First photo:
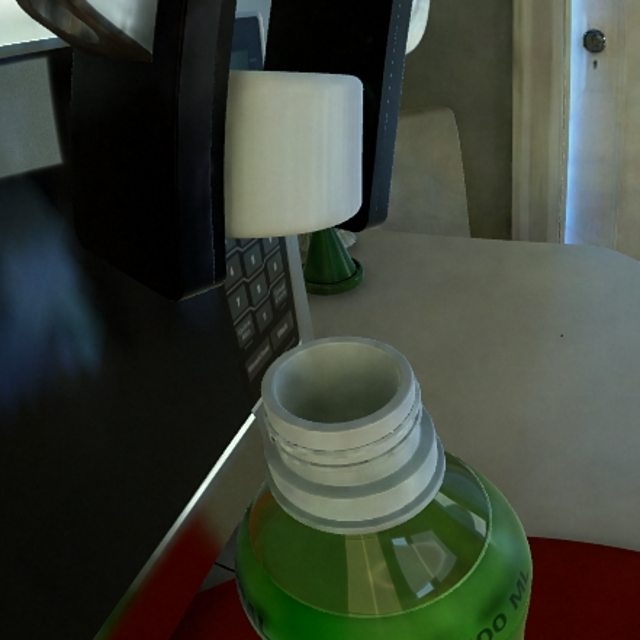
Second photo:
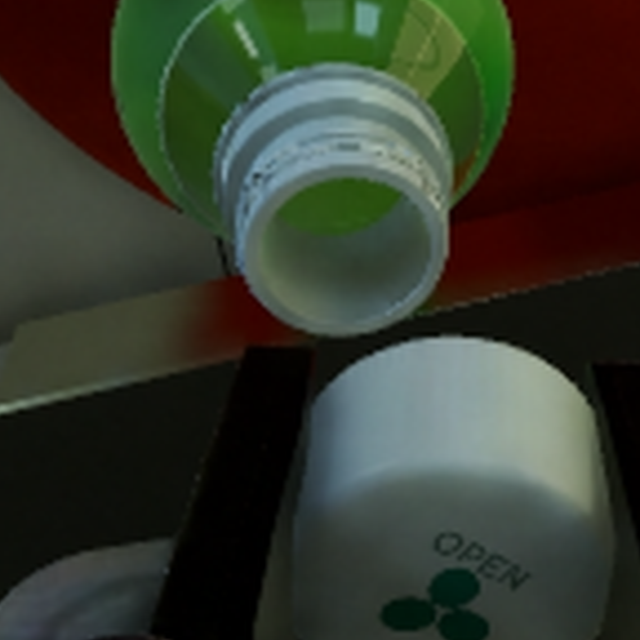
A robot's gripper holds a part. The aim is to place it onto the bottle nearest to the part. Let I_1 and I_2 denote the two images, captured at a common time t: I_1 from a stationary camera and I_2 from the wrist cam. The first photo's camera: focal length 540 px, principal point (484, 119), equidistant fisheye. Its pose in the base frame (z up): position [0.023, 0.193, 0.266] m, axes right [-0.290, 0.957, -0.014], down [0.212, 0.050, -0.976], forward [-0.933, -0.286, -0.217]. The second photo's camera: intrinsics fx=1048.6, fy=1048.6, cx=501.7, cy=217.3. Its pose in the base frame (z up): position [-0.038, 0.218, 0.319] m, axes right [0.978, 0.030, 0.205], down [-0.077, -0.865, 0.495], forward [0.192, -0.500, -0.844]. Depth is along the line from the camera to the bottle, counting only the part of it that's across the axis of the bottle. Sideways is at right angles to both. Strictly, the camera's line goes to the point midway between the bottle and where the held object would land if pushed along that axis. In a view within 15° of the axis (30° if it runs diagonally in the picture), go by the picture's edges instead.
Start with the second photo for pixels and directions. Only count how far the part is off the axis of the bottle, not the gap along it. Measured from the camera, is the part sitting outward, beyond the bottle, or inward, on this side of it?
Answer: Outward
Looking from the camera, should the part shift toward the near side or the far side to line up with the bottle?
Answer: Near side
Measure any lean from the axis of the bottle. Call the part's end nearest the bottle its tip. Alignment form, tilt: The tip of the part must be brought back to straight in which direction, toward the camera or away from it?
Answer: The tip must be brought back 2° toward the camera.
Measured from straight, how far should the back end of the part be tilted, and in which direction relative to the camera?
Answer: 2°, away from the camera
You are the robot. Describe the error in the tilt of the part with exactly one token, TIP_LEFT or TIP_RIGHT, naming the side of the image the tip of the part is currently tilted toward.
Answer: TIP_RIGHT
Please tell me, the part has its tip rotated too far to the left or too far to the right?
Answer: Too far to the right.
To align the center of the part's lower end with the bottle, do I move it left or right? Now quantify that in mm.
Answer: left, 6.9 mm
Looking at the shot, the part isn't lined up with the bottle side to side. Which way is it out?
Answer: Right
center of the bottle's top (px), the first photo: (336, 378)
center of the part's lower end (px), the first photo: (247, 208)
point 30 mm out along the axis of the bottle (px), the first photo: (308, 206)
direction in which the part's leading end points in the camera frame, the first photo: [-0.04, 1.00, 0.05]
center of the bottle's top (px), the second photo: (347, 254)
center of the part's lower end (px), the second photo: (451, 453)
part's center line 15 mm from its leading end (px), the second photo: (449, 572)
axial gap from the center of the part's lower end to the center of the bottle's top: 31.8 mm
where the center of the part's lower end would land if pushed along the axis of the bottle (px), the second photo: (409, 278)
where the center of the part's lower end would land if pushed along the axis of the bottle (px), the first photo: (288, 398)
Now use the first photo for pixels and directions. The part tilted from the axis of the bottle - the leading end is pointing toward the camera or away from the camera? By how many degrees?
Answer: toward, 7°
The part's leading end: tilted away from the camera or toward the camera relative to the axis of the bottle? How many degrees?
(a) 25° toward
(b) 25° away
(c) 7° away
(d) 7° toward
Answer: d
